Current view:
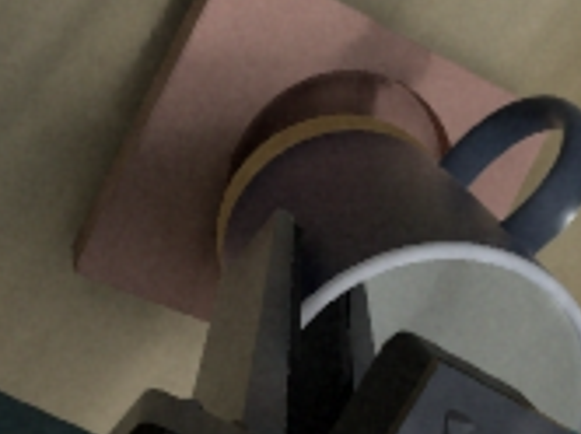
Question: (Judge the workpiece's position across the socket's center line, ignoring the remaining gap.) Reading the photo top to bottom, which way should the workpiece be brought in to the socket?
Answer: Toward the top
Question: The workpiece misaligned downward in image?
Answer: Yes
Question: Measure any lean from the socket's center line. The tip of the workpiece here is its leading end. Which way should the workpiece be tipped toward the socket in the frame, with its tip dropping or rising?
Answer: dropping
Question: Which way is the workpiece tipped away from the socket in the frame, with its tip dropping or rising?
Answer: rising
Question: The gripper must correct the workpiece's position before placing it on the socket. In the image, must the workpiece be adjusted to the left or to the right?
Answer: To the right
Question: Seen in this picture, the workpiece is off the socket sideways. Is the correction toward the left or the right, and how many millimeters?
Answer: Toward the right, 4 mm
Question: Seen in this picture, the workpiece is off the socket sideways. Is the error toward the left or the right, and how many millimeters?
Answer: Toward the left, 4 mm
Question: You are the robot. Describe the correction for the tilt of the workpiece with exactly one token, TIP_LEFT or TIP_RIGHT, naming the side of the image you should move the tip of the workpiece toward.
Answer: TIP_LEFT
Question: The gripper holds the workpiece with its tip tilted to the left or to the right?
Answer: The tip is tilted to the right.
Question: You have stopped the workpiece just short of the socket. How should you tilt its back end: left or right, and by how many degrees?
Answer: Right, 6°
